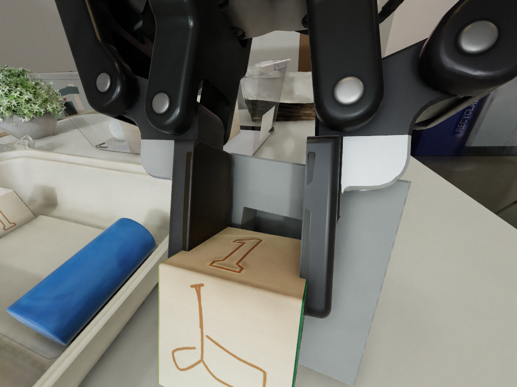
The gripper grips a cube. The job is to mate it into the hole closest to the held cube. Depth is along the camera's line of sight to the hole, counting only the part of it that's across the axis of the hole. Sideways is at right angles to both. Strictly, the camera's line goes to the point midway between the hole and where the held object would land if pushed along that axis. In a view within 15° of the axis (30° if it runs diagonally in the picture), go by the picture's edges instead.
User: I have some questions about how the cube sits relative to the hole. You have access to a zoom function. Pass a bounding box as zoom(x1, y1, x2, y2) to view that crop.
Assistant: zoom(140, 137, 390, 387)
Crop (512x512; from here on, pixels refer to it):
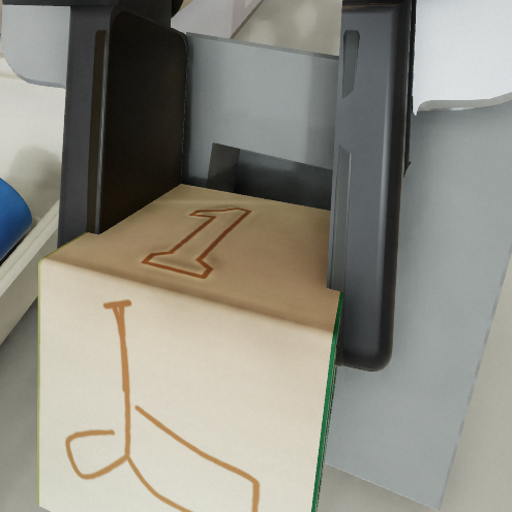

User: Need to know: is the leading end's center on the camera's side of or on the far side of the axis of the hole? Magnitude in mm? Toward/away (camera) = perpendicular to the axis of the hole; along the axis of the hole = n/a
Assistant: 5.7 mm to the far side

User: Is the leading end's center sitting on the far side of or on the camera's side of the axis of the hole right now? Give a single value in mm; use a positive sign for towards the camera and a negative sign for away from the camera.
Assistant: -5.7

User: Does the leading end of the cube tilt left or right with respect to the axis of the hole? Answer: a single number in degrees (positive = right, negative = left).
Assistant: -0.4

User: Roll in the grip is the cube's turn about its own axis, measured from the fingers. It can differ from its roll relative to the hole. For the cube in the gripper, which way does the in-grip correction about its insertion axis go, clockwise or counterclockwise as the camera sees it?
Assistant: counterclockwise

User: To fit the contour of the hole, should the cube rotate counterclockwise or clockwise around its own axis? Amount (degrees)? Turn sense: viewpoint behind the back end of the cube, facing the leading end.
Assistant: 4.4 degrees clockwise

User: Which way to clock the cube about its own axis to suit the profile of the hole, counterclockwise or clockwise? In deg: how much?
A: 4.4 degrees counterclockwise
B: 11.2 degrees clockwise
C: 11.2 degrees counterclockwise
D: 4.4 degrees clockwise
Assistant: D

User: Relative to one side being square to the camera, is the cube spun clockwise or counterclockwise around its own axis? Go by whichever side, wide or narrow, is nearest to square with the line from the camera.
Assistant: Counterclockwise

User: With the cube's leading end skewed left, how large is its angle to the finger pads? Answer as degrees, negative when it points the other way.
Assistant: 0.1
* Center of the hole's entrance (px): (284, 250)
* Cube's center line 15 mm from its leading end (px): (217, 342)
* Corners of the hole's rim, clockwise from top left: (212, 142), (399, 185), (359, 363), (188, 304)
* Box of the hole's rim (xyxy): [188, 142, 399, 363]
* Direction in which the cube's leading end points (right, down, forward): [0.30, -0.13, 0.95]
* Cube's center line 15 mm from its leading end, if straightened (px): (217, 340)
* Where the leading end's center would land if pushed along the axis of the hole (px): (259, 270)
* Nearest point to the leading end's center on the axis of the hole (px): (277, 263)
